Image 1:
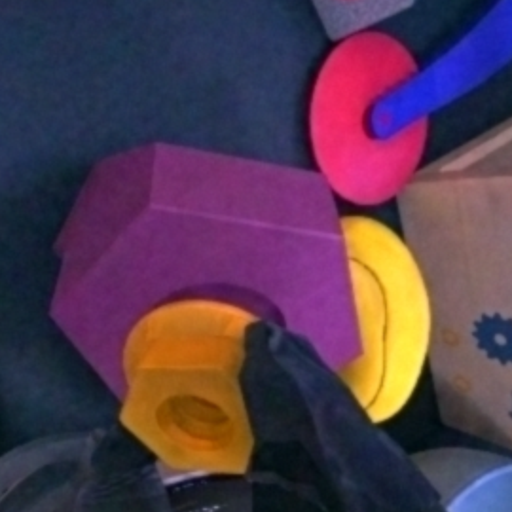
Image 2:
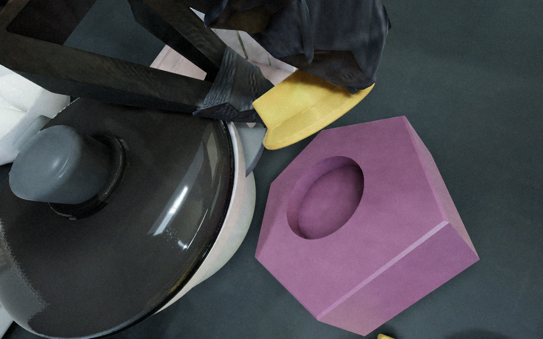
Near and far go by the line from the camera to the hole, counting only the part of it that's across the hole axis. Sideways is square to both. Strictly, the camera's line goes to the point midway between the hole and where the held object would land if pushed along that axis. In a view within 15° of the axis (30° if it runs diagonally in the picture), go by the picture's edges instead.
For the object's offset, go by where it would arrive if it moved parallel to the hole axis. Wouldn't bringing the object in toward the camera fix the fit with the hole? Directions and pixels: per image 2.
No
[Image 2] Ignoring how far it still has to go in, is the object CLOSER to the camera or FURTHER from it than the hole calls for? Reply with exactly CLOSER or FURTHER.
CLOSER
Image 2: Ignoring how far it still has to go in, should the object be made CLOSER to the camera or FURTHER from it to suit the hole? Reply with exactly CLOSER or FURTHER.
FURTHER
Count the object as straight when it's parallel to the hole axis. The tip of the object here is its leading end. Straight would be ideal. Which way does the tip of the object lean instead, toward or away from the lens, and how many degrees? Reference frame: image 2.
Toward the lens, 10.4°
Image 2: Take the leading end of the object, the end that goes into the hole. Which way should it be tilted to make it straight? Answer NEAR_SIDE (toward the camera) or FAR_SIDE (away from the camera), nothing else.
FAR_SIDE
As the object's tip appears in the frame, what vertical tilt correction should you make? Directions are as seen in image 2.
Tip tilted up
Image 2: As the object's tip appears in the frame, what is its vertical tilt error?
Tip tilted down
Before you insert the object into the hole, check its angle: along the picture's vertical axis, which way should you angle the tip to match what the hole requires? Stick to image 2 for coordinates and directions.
Up
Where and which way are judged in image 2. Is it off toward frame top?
Yes
